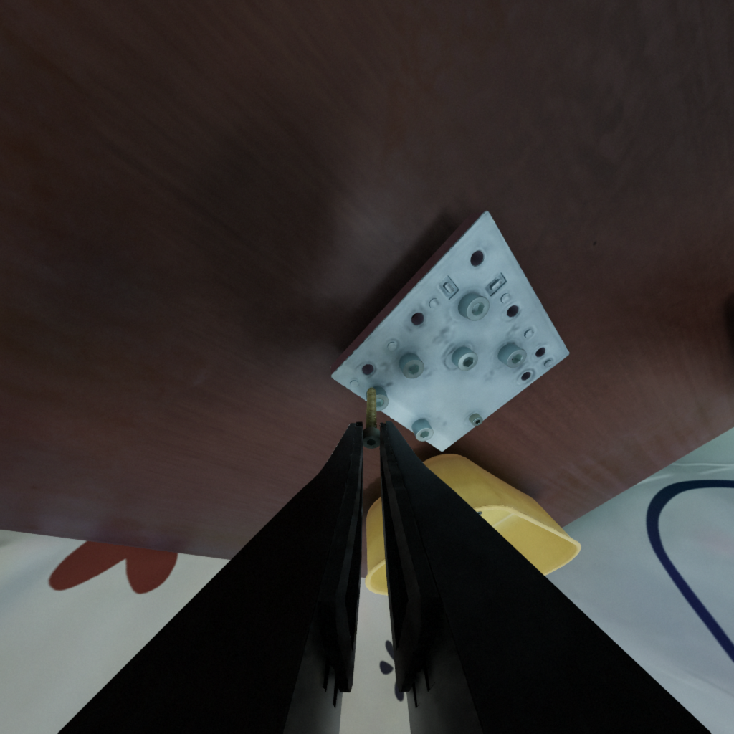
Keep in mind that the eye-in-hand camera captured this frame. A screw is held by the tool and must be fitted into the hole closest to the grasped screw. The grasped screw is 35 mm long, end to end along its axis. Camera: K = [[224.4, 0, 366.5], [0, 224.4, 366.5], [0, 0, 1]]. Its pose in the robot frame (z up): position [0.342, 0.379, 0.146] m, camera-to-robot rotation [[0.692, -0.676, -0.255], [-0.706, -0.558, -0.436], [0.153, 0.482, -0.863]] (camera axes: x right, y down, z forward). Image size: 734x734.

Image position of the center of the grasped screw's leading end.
(371, 389)
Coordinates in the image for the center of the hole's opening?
(367, 369)
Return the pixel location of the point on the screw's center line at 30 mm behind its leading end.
(371, 433)
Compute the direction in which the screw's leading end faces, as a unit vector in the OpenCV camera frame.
[0.02, -0.55, 0.84]
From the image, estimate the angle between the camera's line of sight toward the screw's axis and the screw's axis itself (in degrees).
39°
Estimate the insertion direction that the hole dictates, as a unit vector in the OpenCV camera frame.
[-0.15, -0.48, 0.86]
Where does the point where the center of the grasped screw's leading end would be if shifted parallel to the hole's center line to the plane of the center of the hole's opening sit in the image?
(368, 379)
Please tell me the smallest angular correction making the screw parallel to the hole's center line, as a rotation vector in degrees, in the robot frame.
[4, 10, 0]
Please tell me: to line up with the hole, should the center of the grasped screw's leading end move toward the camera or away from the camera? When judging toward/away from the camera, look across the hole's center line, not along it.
Toward
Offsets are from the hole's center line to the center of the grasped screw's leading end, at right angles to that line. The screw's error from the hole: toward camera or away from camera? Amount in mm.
Away from camera, 6.9 mm.
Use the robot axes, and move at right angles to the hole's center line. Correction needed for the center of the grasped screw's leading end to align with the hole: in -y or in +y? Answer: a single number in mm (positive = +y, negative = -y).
5.3
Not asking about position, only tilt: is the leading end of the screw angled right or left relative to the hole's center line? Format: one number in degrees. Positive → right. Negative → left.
11
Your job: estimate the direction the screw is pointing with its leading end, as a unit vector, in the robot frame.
[0.17, -0.08, -0.98]
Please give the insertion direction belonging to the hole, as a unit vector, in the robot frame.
[0.00, 0.00, -1.00]
